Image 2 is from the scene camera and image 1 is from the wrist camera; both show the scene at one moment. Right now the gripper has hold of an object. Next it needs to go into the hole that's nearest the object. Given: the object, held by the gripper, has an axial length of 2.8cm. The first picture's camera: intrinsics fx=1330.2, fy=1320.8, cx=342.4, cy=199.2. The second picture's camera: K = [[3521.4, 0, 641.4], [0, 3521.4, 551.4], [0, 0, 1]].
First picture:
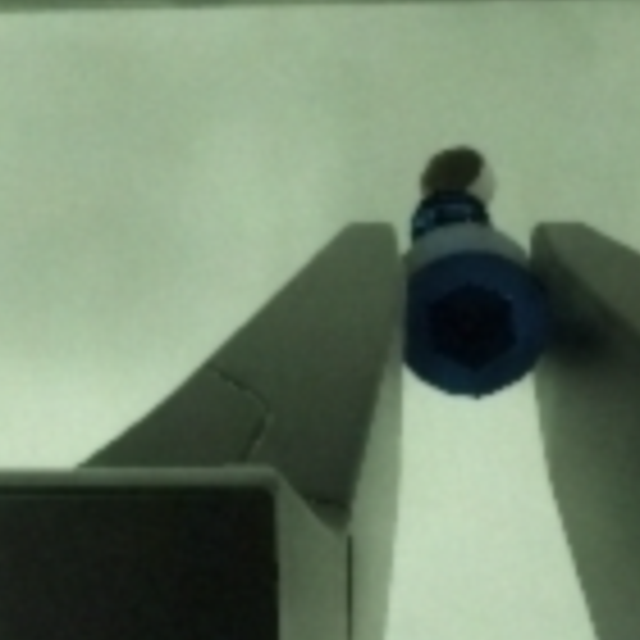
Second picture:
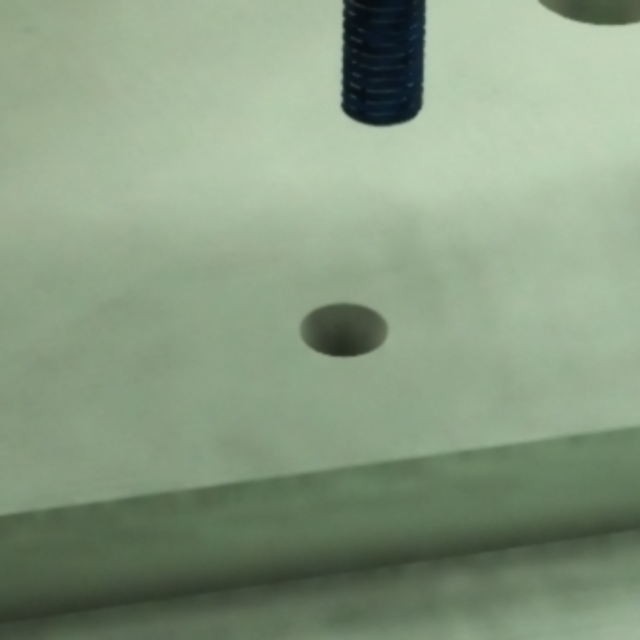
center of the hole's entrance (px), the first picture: [458, 184]
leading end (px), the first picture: [450, 225]
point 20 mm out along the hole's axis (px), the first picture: [475, 226]
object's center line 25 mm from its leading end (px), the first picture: [468, 313]
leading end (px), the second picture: [381, 107]
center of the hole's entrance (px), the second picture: [343, 329]
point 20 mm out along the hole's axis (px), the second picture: [344, 166]
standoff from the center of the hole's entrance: 27.9 mm
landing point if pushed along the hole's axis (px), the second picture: [379, 337]
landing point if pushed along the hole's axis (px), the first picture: [430, 166]
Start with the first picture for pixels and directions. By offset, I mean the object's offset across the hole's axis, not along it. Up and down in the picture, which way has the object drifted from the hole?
Up
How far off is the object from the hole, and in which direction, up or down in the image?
2.1 mm up
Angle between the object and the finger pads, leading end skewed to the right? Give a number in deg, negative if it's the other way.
2
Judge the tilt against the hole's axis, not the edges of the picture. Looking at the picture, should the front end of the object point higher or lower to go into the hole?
lower
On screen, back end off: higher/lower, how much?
Lower, 2°
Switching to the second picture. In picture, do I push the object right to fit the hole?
No
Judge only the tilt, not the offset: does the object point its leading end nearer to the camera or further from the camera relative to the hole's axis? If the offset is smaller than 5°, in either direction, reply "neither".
neither
